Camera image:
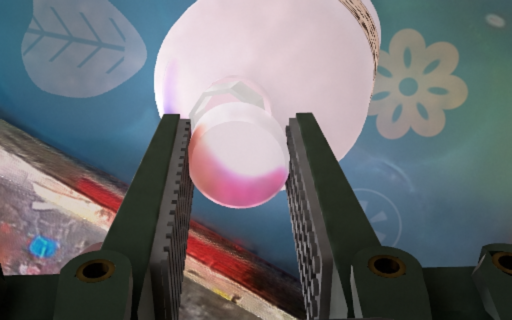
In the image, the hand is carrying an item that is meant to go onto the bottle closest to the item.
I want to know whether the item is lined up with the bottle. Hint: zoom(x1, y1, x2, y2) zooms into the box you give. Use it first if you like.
zoom(150, 60, 330, 240)
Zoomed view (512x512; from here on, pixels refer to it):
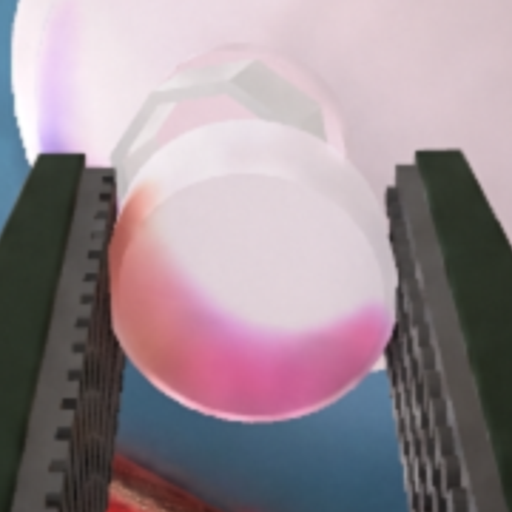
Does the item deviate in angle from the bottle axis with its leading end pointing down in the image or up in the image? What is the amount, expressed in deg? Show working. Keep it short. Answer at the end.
Leading end at [252, 247]
10 mm back along its center line: [252, 277]
If it were straight, that would be at [227, 278]
The difference has a component of 1.8 px up in the image
At about 9.91 px/mm, that's 1.8 / 9.91 = 0.2 mm
Its tail end leans asin(0.2 / 10) = 1° that way, so its leading end points down in the image
So: Down, 1°
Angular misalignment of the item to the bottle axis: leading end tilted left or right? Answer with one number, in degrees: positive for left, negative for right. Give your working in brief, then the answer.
Leading end at [252, 247]
10 mm back along its center line: [252, 277]
If it were straight, that would be at [227, 278]
The difference has a component of 24.6 px right
At about 10.15 px/mm, that's 24.6 / 10.15 = 2.4 mm
Its tail end leans asin(2.4 / 10) = 14° that way, so its leading end points left
So: 14
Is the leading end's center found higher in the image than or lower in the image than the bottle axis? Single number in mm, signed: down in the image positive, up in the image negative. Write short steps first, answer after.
Leading end at [252, 247], bottle at [210, 182]
Gap along the axis ≈ 8.4 mm
Pushed straight on, it lands at [271, 224]
Its miss has a component of 38.7 px down in the image
Scale that way ≈ 9.07 px/mm
Offset = 38.7 / 9.07 = 4.3 mm
So: 4.3
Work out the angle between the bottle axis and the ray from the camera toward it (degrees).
21°
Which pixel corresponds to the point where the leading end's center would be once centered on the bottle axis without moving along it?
[188, 203]
